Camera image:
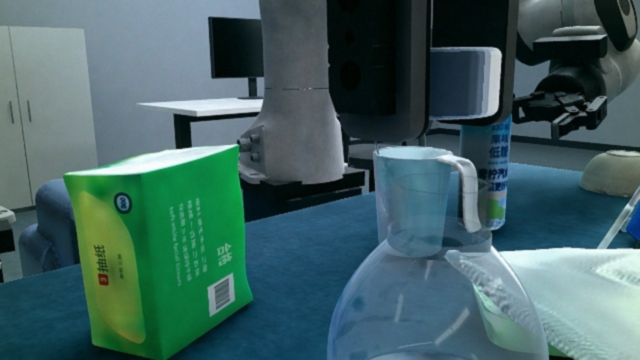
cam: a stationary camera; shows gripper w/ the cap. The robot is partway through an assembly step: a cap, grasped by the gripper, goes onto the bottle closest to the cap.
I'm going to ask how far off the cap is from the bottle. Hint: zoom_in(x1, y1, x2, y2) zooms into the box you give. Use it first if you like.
zoom_in(310, 0, 560, 250)
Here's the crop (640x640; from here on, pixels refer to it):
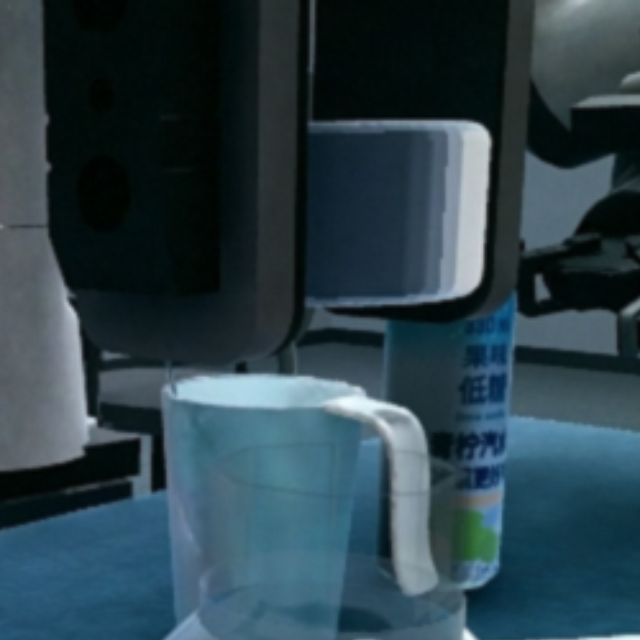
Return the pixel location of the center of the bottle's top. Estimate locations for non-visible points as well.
(334, 467)
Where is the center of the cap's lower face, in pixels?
(318, 291)
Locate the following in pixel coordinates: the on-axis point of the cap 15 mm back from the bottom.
(324, 135)
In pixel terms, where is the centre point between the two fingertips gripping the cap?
(306, 263)
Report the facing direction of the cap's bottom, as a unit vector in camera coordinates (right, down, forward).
[0.01, 0.98, 0.22]
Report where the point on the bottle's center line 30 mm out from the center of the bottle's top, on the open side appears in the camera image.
(347, 154)
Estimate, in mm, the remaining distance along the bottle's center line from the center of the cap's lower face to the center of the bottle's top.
16.8 mm
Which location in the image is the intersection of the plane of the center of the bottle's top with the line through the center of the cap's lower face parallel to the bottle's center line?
(312, 456)
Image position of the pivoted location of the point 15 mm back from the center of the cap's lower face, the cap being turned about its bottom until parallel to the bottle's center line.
(324, 135)
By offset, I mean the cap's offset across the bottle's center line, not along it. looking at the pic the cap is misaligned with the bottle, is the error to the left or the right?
to the left
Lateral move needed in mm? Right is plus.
2.2 mm
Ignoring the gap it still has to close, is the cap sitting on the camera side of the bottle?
No
